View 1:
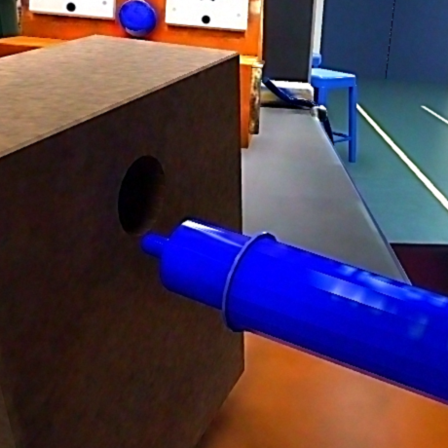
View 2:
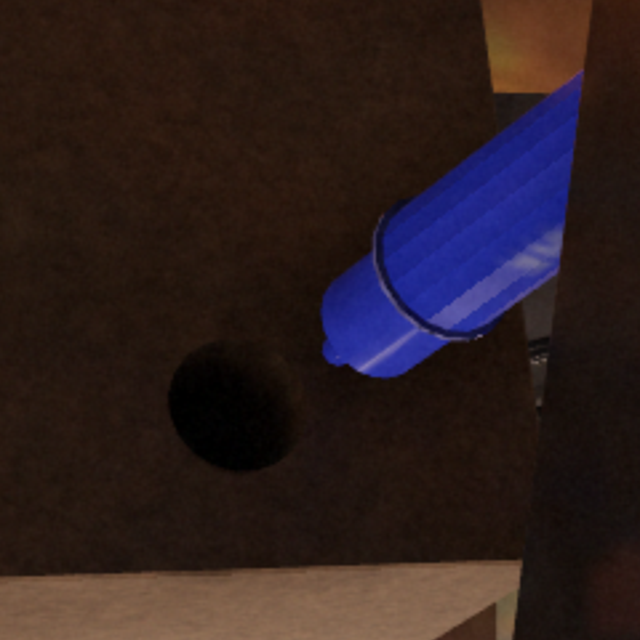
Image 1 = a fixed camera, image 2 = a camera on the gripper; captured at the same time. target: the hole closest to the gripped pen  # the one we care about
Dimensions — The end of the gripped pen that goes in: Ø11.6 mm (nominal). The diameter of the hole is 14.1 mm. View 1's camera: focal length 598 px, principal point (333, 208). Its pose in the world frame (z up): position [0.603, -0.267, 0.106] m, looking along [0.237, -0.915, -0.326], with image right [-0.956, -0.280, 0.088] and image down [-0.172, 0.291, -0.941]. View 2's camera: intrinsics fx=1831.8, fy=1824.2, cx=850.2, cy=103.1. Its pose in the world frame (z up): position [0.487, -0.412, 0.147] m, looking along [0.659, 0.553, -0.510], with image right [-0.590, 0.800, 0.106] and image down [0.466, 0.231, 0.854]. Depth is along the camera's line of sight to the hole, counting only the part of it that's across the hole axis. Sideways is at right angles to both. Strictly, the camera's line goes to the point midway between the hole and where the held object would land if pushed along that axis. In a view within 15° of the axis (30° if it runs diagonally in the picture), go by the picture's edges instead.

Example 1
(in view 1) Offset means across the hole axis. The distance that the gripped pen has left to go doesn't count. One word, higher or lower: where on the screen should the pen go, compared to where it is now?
higher

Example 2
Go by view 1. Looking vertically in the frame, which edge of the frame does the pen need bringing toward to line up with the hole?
The top edge

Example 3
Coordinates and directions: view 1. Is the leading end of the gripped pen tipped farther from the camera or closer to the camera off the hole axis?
farther

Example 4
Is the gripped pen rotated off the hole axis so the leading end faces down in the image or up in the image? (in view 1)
up

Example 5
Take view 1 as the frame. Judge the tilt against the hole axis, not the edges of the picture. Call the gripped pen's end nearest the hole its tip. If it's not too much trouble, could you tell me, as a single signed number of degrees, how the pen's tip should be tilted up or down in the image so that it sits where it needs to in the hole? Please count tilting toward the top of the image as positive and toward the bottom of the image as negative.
-6°

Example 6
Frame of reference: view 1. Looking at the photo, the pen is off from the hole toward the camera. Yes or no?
Yes

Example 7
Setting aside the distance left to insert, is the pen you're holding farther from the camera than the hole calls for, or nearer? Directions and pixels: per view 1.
Nearer
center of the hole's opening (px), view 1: (143, 196)
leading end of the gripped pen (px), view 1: (143, 241)
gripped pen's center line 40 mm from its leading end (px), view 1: (375, 321)
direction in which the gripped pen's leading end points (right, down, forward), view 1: [-0.90, -0.25, 0.34]
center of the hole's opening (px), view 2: (239, 404)
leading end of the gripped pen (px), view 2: (330, 355)
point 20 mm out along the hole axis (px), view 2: (318, 327)
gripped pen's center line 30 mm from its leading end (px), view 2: (501, 229)
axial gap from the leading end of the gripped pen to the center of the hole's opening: 4.8 mm
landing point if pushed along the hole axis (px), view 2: (312, 372)
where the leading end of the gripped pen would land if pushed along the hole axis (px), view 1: (117, 235)
